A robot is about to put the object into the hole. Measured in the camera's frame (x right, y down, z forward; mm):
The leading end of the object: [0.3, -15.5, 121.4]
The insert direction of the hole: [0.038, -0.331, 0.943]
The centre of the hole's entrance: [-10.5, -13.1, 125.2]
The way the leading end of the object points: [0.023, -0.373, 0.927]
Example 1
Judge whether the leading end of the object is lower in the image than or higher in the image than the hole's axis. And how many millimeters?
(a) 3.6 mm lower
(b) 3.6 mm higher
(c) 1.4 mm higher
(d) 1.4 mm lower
b

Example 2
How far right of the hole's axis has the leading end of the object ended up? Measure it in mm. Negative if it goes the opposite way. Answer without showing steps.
+10.9

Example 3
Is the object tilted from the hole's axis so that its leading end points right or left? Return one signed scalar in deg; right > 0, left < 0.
-1

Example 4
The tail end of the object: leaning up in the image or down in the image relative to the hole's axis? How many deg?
down, 3°
